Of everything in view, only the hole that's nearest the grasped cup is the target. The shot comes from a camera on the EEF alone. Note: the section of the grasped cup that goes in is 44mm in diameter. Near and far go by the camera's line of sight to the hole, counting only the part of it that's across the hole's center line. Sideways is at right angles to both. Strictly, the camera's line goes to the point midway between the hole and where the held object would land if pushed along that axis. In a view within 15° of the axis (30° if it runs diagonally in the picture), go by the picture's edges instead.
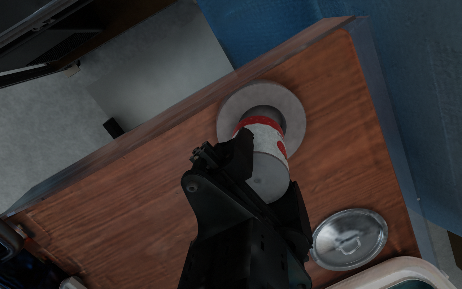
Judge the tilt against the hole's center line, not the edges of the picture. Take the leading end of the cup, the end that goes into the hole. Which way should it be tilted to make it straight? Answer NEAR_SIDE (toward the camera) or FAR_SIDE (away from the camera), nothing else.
FAR_SIDE

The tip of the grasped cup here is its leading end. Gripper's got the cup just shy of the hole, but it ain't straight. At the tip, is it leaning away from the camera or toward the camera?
Toward

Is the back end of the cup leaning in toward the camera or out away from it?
away

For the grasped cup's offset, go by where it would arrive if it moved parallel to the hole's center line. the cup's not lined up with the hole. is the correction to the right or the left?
to the right

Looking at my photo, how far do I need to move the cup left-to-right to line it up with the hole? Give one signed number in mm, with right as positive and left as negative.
+6.7 mm

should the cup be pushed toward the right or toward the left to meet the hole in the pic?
toward the right

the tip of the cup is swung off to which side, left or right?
right

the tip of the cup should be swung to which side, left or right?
left

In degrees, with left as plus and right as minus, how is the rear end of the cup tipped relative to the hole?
+12.4°
